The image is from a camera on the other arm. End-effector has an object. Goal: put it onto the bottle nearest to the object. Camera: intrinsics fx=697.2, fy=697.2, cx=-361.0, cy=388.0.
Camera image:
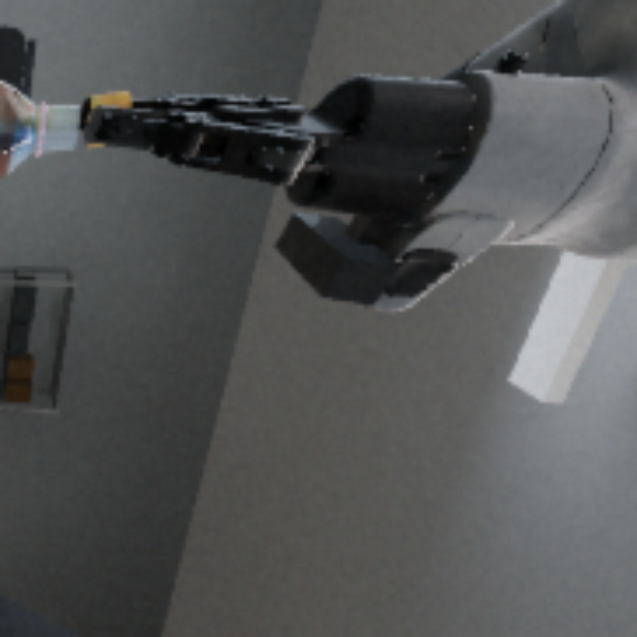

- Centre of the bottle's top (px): x=76, y=127
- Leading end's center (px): x=88, y=122
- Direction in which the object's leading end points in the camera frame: [-0.89, -0.01, 0.45]
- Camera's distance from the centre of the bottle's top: 56.1 cm
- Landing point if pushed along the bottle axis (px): x=74, y=123
